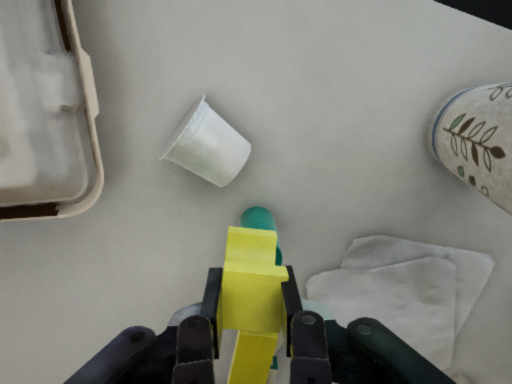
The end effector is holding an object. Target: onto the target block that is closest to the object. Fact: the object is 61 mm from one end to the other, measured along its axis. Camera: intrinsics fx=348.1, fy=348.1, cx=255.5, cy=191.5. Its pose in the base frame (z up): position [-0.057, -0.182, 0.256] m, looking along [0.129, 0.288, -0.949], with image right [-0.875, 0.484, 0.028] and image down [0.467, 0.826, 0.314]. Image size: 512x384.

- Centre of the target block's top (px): (260, 260)
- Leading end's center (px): (249, 250)
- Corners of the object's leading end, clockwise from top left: (228, 225), (276, 230), (269, 274), (223, 269)
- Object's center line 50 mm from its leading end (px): (251, 290)
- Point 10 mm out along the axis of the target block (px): (260, 268)
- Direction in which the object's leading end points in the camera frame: [-0.04, -0.22, 0.97]
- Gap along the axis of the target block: 2.0 mm
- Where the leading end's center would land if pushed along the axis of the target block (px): (249, 249)
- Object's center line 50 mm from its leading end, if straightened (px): (250, 299)
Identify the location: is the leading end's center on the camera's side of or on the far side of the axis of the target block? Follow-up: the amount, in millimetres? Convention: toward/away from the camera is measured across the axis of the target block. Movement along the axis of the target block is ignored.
Camera's side, 8.2 mm
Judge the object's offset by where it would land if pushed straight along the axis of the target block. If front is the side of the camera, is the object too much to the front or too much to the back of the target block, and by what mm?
Too much to the front, 8.2 mm.
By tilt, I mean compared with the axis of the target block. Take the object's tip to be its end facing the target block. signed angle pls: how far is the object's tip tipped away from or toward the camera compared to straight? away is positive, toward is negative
+5°
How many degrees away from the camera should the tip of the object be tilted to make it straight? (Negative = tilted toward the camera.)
-5°
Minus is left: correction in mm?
6.4 mm
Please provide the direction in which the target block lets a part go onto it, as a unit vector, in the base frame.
[0.00, 0.00, -1.00]
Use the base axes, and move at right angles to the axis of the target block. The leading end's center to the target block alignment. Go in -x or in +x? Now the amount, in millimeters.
-x, 2.0 mm
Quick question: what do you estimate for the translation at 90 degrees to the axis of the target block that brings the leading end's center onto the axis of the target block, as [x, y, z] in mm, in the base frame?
[-2.0, 10.2, 0.0]
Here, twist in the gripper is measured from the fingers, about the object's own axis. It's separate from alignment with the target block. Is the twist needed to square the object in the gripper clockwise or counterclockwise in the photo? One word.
counterclockwise
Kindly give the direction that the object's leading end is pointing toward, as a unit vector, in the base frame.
[0.06, 0.08, -1.00]
